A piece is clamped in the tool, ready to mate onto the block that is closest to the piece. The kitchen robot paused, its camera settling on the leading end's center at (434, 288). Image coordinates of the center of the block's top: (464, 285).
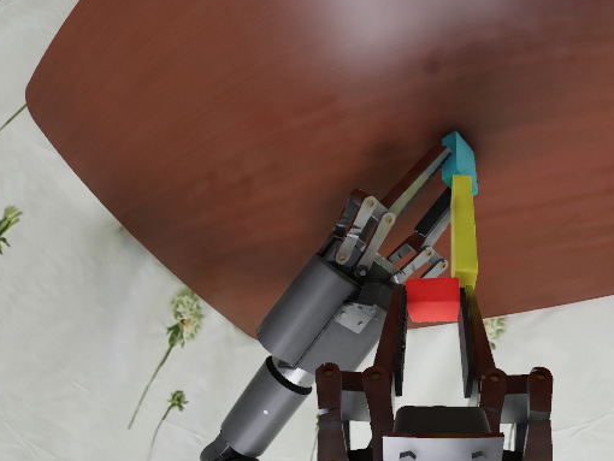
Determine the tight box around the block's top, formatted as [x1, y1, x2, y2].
[451, 270, 478, 298]

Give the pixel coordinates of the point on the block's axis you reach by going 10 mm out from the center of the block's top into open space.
(464, 299)

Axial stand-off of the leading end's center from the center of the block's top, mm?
3.0 mm

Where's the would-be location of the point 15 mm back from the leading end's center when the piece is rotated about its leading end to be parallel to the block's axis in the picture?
(434, 310)

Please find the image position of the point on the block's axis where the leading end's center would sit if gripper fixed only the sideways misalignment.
(464, 289)

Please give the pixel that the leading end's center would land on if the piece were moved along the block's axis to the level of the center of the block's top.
(434, 284)

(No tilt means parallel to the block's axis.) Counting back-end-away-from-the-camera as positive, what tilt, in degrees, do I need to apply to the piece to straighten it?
-9.4 degrees

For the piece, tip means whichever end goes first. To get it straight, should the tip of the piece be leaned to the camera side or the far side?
Lean it 9.4° to the far side.

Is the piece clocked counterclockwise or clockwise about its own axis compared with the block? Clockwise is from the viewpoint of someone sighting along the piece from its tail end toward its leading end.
Counterclockwise

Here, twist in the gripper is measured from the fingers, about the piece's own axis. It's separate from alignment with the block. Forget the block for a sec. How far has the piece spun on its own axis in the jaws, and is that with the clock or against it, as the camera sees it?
7.3 degrees against the clock

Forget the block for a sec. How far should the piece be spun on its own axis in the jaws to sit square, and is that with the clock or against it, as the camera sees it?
7.3 degrees with the clock

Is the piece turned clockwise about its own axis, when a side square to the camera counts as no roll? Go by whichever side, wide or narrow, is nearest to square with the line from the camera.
No
